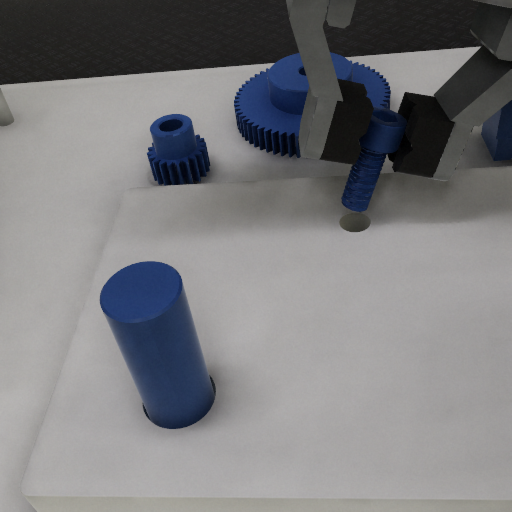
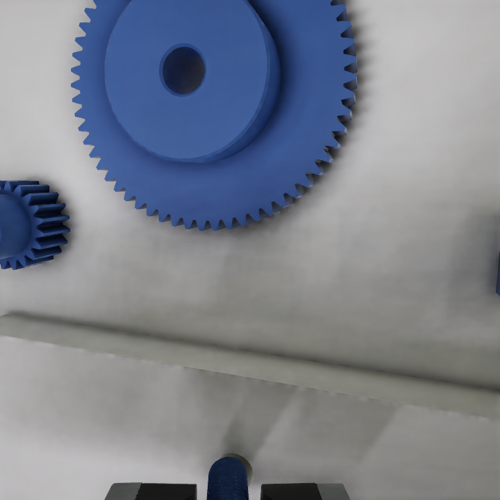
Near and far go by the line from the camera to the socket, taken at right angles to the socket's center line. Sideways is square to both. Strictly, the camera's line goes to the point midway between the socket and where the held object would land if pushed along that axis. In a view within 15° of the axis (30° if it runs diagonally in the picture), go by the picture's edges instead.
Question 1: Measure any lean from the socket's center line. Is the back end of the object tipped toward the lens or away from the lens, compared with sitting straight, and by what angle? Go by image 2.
Toward the lens, 14°
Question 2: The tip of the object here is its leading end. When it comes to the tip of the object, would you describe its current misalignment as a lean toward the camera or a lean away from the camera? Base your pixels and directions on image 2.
Away
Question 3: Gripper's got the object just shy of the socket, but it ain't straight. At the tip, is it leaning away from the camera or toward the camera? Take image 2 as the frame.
Away
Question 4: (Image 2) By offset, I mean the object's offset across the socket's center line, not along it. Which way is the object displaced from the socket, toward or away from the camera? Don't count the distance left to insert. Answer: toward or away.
toward
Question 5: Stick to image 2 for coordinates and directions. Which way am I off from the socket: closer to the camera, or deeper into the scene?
Closer to the camera.
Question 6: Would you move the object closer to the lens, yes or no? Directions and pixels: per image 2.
No
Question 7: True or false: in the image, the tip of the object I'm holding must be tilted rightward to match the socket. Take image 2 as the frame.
True
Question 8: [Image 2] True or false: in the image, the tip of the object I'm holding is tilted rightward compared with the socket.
False
